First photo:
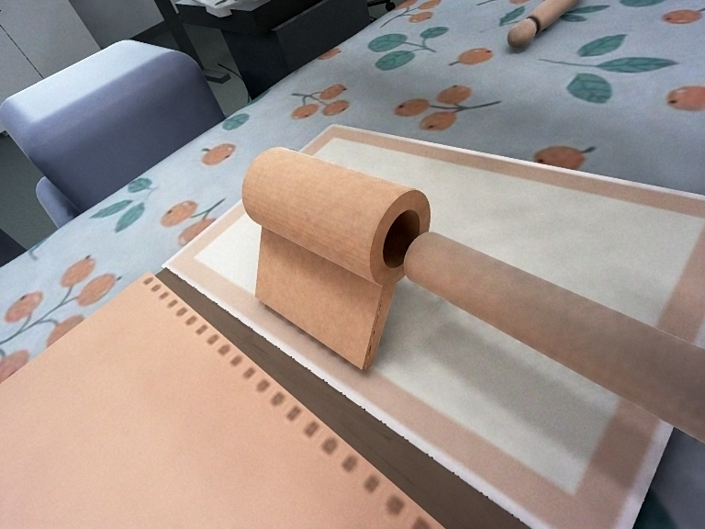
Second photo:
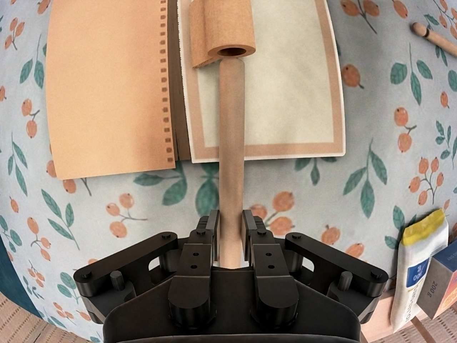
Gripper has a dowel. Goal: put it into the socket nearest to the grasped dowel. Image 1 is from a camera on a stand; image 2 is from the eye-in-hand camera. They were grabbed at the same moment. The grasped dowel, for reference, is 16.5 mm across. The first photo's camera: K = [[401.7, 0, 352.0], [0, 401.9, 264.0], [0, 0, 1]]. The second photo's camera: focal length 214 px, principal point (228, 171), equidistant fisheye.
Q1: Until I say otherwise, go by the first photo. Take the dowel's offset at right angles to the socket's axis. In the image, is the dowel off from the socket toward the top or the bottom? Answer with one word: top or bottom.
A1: bottom

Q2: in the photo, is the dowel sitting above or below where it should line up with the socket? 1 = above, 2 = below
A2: 2

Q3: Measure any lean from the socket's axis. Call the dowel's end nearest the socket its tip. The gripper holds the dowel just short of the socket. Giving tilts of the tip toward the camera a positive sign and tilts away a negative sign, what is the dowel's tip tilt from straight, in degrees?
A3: -4°

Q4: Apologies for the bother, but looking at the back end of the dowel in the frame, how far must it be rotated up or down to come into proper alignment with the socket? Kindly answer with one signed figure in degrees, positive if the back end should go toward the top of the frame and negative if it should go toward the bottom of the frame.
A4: +3°

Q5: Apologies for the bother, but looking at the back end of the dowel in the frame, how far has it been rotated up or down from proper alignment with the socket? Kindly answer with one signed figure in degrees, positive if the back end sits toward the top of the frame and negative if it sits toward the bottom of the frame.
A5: -3°

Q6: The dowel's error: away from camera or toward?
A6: Away from the camera.

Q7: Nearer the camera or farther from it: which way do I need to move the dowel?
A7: Nearer the camera.

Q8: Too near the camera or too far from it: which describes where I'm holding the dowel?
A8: Too far from it.
